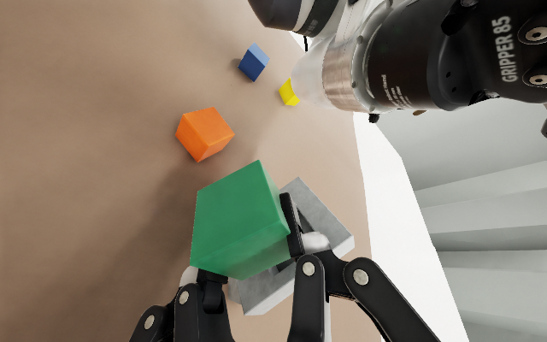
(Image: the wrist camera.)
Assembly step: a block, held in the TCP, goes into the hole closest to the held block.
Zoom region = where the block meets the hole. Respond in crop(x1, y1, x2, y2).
crop(160, 122, 380, 342)
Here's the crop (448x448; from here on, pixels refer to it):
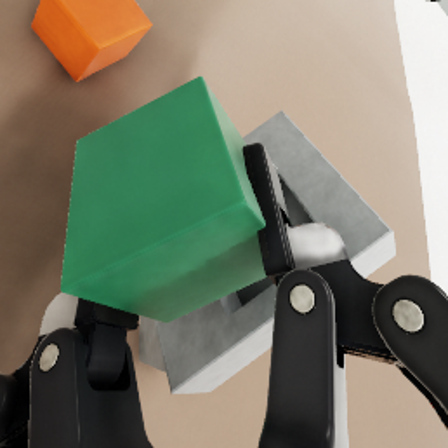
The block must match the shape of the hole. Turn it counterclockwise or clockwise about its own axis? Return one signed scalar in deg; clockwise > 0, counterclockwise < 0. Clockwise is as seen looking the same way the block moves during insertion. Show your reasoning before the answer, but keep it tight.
Across its leading end, its midline runs from (158, 253) to (270, 198)
Matched to the hole, that would run from (160, 263) to (266, 189)
So it's rolled about 10° clockwise
Final answer: -10
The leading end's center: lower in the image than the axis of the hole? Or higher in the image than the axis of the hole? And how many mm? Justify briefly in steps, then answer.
Leading end at (213, 226), hole at (250, 226)
Gap along the axis ≈ 27.2 mm
Pushed straight in, it lands at (240, 247)
Its miss has a component of 19.6 px down in the image
Scale that way ≈ 2.33 px/mm
Offset = 19.6 / 2.33 = 8.4 mm
Final answer: lower, 8.4 mm
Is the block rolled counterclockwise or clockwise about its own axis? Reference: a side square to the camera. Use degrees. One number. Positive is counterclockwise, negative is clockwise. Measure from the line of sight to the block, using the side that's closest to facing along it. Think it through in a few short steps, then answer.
Across its leading end, its midline runs from (158, 253) to (270, 198)
Square to the camera, that would run from (170, 283) to (252, 175)
So it's rolled about 31° clockwise
Final answer: -31
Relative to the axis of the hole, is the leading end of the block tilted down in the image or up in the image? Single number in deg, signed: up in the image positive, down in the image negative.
-1
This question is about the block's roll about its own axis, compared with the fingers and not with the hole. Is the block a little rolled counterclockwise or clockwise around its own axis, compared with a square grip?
counterclockwise
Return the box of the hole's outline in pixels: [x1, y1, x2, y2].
[186, 155, 331, 317]
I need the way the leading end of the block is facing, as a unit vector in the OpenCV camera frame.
[0.38, 0.62, 0.68]
